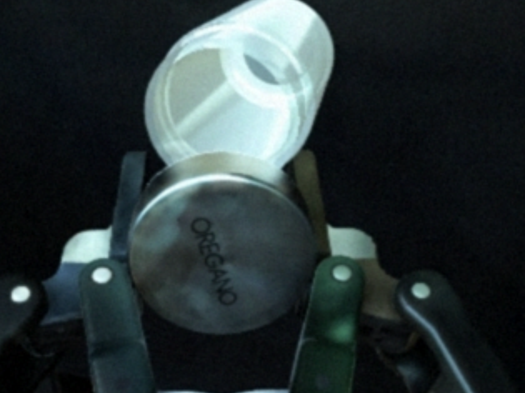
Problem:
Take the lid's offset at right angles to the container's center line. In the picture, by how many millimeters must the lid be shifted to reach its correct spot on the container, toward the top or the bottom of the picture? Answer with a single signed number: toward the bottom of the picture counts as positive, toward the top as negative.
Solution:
-27.3 mm
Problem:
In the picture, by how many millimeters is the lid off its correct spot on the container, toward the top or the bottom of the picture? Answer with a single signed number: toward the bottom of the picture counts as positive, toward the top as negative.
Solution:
+27.3 mm
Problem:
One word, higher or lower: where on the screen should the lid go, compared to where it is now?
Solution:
higher
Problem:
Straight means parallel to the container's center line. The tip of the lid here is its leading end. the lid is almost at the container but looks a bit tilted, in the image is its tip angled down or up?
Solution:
its tip is angled up.
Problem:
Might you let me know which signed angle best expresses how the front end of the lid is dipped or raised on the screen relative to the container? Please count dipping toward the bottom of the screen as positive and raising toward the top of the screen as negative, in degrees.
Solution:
-2°
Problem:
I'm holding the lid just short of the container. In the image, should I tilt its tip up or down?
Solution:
Down
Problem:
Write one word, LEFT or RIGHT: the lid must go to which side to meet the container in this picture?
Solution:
LEFT
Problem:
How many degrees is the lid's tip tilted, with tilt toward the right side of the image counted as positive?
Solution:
-15°
